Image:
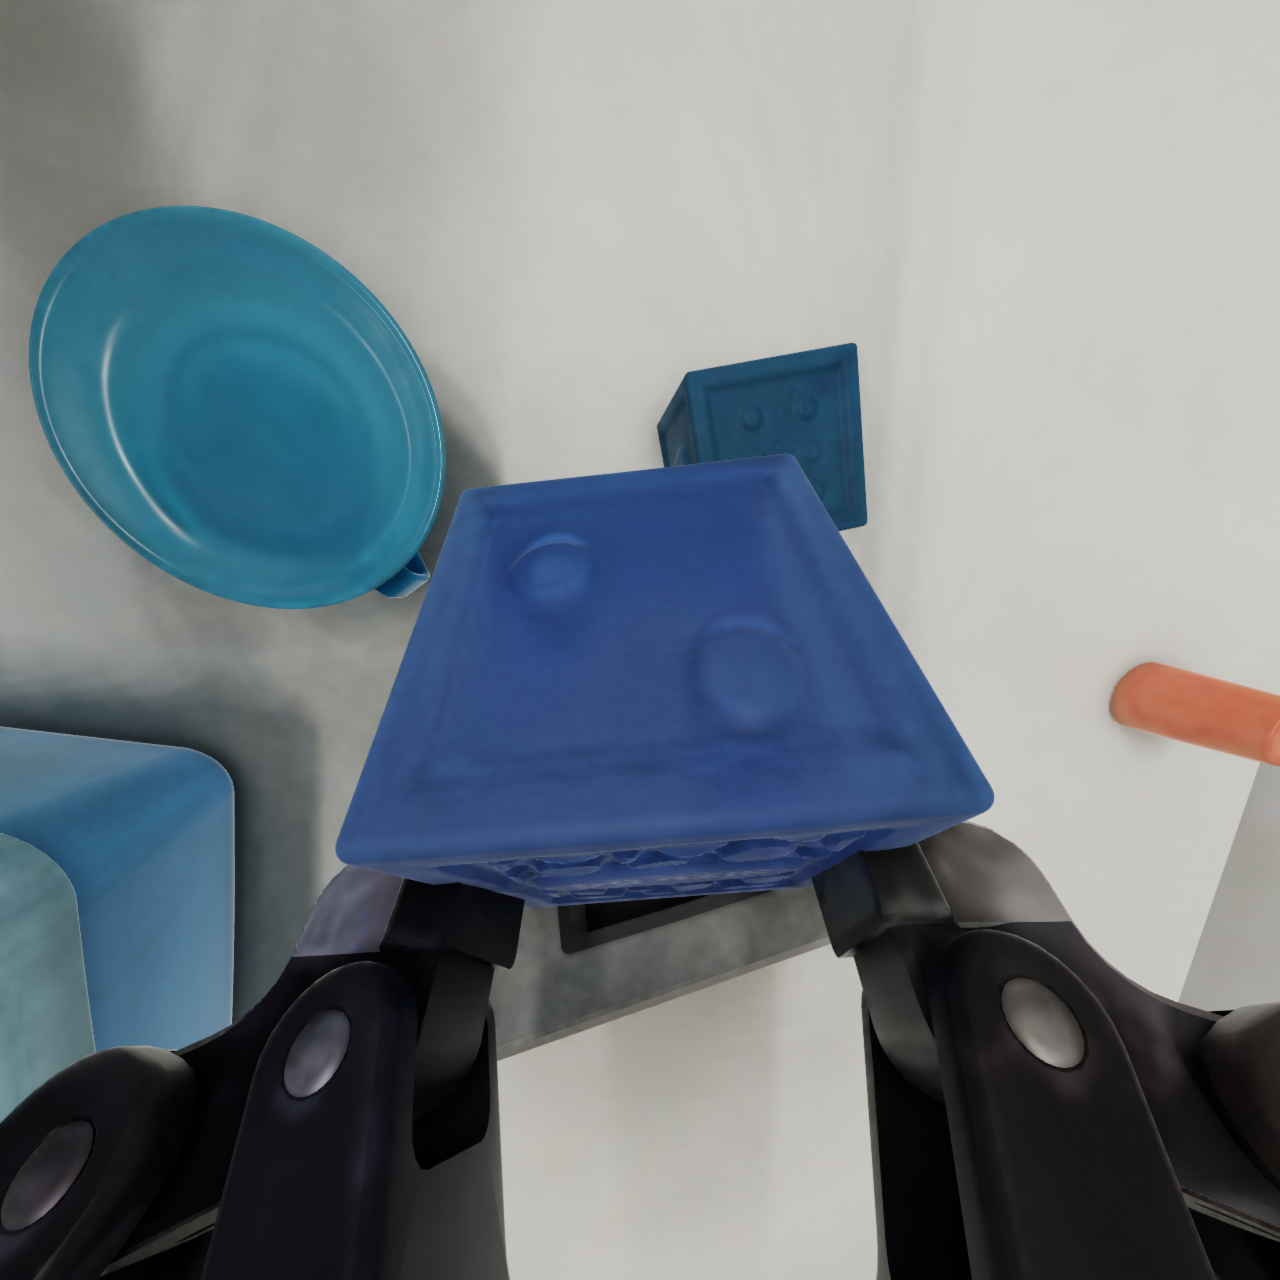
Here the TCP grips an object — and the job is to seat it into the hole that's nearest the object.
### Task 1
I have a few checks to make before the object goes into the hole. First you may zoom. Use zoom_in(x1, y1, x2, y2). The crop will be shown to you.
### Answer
zoom_in(230, 400, 900, 1070)
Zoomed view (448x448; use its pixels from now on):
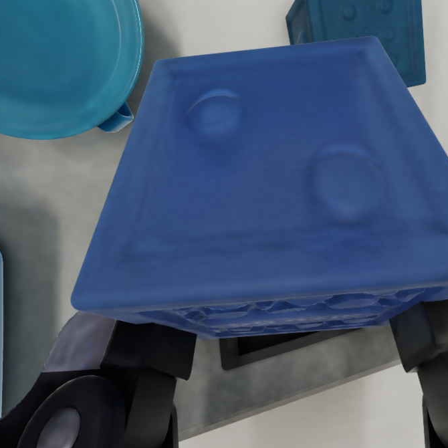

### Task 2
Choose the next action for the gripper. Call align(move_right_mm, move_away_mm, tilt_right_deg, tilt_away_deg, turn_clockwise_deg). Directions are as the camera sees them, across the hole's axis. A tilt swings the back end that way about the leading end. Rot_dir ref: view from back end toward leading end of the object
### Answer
align(-2.4, 4.5, 0, 6, -11)

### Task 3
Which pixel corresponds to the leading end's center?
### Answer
(286, 238)

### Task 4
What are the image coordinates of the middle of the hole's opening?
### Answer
(284, 262)

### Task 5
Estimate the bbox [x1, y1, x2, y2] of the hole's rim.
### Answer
[214, 195, 377, 361]

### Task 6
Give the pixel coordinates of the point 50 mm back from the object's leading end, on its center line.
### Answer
(274, 137)

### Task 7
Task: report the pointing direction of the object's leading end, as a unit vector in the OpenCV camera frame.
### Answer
[0.08, 0.61, 0.79]

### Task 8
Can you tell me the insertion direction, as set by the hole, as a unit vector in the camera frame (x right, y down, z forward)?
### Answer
[0.10, 0.68, 0.72]

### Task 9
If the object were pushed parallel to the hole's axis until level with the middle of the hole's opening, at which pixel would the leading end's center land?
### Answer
(291, 271)
